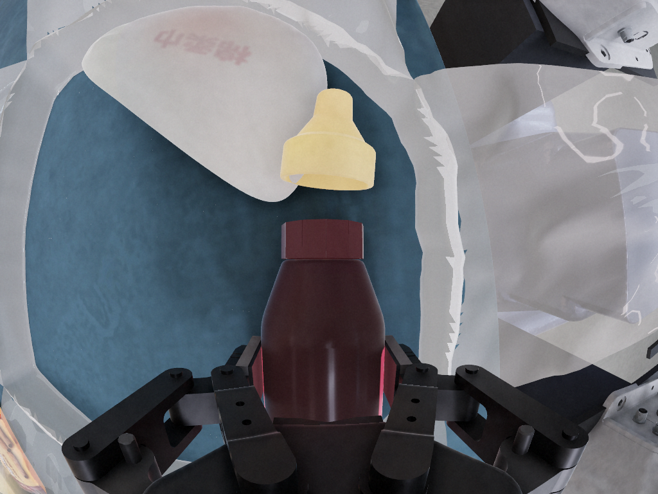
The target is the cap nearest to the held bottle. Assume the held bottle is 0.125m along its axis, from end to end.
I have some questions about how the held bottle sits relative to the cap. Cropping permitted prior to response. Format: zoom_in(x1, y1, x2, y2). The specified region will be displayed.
zoom_in(160, 84, 570, 494)
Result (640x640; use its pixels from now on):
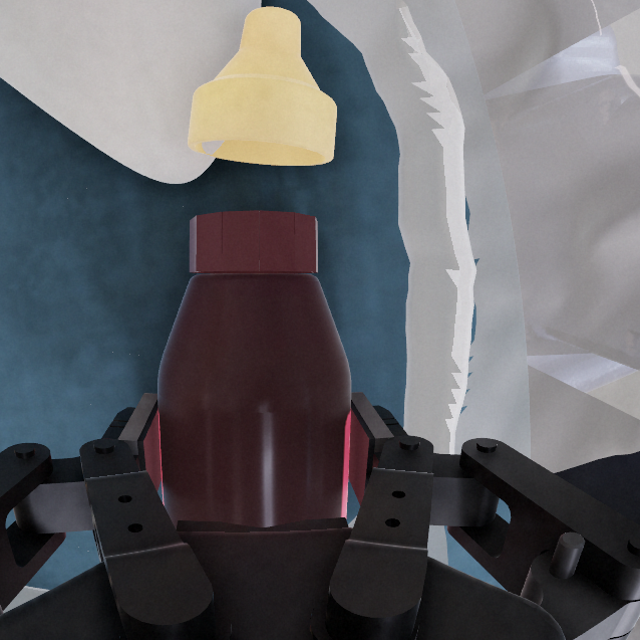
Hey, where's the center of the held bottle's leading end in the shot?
[254, 220]
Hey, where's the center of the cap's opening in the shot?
[260, 153]
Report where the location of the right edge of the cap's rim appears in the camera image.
[325, 160]
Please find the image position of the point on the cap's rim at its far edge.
[259, 163]
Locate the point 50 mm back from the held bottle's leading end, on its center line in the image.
[254, 392]
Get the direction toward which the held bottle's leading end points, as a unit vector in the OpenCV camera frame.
[0.00, -1.00, 0.07]
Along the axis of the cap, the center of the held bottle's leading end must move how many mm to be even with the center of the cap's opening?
19.7 mm
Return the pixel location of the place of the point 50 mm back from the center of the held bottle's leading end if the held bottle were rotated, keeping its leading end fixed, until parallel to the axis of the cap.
[239, 386]
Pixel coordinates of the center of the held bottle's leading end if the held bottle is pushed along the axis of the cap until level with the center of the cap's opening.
[260, 153]
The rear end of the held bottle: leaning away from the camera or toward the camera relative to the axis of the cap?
Toward
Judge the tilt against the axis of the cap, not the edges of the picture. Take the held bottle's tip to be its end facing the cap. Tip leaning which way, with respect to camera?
Away from the camera.
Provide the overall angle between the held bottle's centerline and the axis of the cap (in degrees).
8°
